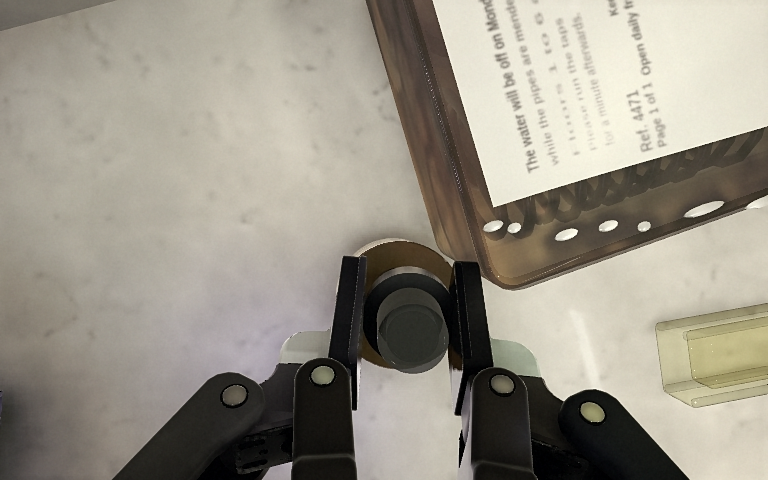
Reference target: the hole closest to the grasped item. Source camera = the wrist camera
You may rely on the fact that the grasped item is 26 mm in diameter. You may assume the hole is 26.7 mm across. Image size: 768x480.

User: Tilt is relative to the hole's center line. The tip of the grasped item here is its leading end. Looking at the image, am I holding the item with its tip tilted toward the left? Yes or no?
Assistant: No
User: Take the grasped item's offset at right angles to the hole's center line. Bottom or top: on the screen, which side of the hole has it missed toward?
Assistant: top
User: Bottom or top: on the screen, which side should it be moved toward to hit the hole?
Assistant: bottom
